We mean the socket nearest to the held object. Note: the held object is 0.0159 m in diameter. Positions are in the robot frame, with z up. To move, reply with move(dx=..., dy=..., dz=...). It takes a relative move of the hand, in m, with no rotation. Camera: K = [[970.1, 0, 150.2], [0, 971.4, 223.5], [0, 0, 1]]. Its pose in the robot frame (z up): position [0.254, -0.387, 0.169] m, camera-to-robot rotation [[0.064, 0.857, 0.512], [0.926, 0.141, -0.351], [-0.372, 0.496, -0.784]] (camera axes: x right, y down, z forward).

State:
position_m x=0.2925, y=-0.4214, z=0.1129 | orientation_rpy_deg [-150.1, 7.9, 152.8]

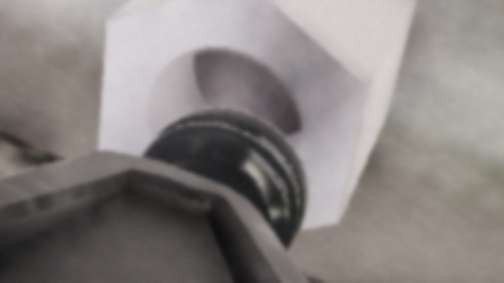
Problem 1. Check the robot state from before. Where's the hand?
x=0.2925, y=-0.4214, z=0.1129
